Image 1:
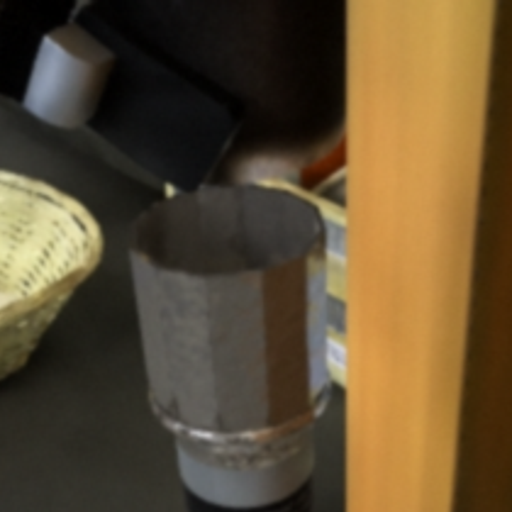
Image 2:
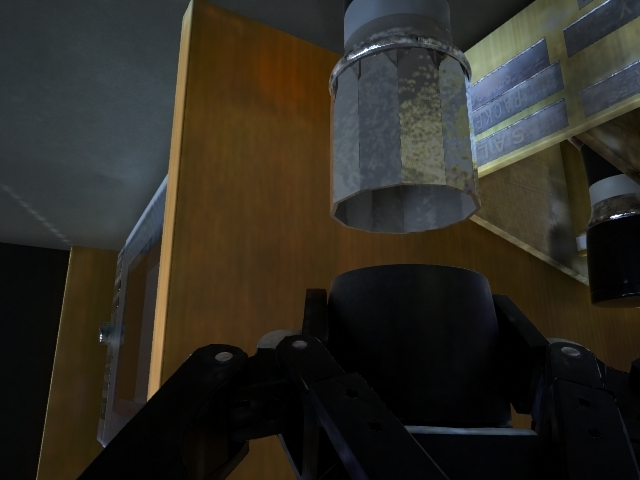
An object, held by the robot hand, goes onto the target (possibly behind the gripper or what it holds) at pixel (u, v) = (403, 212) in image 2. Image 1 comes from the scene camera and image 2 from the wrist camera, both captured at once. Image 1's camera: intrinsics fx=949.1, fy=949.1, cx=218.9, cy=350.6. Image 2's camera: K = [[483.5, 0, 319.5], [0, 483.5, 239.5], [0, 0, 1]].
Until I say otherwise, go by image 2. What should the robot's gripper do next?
Move the object 4 mm to the near side. Then push it straight on.
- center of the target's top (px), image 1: (225,225)
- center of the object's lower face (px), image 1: (236,138)
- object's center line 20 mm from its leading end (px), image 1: (229,55)
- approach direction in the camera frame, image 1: [0.07, 0.82, 0.56]
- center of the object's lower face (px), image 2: (407,282)
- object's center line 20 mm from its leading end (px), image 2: (409,343)
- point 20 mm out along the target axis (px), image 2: (407,270)
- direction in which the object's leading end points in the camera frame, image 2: [0.03, -0.95, 0.30]
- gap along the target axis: 23 mm
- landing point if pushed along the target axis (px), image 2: (403,216)
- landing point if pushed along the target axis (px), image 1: (242,226)
